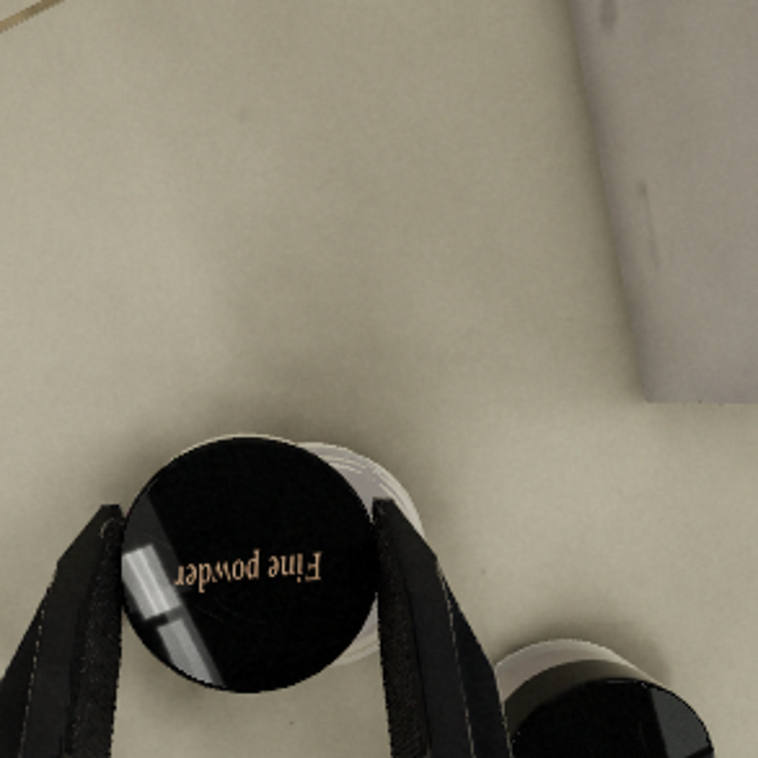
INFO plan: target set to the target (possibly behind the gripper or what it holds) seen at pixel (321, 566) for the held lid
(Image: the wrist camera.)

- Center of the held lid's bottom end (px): (247, 556)
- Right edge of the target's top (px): (428, 565)
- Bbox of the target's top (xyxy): [214, 460, 427, 666]
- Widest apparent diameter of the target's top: 217 px
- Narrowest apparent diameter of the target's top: 206 px
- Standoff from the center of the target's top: 5.8 mm
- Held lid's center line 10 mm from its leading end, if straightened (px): (248, 568)
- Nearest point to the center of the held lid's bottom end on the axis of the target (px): (324, 573)
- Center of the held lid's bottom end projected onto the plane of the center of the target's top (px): (246, 549)

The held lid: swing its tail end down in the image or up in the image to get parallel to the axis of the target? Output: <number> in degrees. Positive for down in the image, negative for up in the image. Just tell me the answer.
0

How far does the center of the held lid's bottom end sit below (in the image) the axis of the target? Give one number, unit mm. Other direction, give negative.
-3.8

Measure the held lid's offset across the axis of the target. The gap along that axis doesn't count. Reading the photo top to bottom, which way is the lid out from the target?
Toward the top

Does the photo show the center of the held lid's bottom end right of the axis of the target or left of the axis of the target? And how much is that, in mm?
16.7 mm left
